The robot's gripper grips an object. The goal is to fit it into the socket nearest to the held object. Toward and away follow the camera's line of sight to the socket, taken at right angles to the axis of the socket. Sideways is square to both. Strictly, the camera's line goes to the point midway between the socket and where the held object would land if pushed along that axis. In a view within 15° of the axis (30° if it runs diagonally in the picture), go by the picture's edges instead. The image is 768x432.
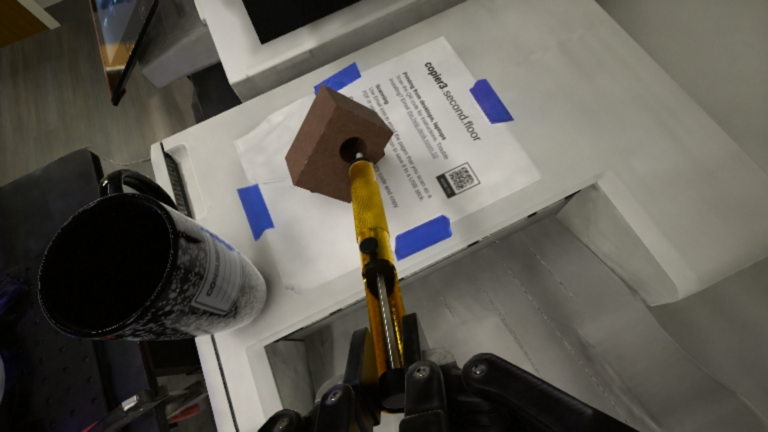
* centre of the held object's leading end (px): [359, 155]
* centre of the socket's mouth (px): [353, 150]
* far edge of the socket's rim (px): [360, 160]
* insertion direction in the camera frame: [-0.35, -0.59, 0.73]
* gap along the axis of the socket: 1.1 mm
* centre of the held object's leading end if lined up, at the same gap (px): [353, 151]
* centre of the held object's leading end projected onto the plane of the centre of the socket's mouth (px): [358, 154]

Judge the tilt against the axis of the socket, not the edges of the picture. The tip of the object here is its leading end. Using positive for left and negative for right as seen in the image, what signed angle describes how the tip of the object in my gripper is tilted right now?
-12°

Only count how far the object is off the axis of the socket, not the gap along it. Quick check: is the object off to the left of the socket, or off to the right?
It's off to the right.

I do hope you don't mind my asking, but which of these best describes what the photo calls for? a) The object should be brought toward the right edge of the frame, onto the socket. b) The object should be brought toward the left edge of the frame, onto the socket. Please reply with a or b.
b

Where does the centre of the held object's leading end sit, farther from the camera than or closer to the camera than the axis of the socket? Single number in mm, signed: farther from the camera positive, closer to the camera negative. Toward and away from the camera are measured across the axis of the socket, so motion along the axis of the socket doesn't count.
6.1

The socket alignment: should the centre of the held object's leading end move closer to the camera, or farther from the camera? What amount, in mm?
closer, 6.1 mm
